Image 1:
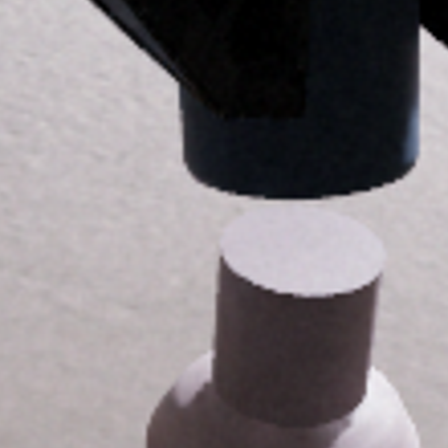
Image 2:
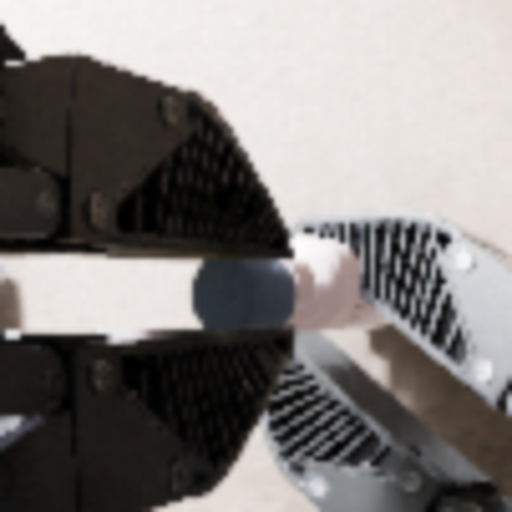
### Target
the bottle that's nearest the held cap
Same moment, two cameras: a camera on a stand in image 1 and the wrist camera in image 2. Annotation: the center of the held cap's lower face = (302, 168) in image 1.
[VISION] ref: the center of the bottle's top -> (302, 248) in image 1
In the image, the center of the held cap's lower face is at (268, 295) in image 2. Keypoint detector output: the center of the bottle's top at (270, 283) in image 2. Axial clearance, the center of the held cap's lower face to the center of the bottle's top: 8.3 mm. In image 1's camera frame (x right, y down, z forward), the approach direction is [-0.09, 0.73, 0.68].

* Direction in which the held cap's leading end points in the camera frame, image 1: [0.03, 0.86, 0.50]
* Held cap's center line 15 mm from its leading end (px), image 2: (218, 294)
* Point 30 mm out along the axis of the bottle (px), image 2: (203, 281)
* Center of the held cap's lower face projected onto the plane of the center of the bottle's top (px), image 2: (284, 295)
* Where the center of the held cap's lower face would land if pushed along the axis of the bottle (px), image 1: (292, 278)
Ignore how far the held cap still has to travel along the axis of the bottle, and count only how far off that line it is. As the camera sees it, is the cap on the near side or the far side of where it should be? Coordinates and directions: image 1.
the near side
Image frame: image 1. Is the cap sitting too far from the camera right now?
No
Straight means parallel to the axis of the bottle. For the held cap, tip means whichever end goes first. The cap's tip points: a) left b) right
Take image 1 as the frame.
b
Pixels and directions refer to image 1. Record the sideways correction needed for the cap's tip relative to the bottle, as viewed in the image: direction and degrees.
Left, 7°
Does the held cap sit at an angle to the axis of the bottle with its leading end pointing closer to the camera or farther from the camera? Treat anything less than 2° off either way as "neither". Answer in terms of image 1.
Closer
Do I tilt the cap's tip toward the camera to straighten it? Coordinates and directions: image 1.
No.
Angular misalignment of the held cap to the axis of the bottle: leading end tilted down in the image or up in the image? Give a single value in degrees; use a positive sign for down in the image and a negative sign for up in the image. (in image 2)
0
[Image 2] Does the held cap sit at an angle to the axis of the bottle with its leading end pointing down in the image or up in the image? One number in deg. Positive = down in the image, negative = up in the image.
0
